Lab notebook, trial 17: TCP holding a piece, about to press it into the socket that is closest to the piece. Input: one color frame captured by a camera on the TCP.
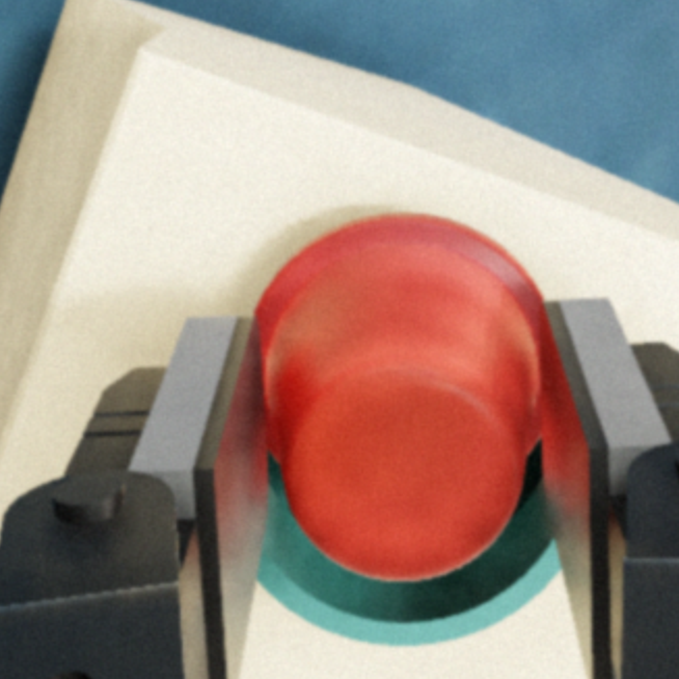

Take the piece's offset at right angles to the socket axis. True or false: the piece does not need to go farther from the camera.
False
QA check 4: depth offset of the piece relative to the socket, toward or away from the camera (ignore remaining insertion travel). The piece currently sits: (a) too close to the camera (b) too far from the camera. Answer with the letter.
a
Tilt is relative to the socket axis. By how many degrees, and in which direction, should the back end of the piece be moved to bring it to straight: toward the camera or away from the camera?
5°, toward the camera
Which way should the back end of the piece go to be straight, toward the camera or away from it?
Toward the camera, by 5°.
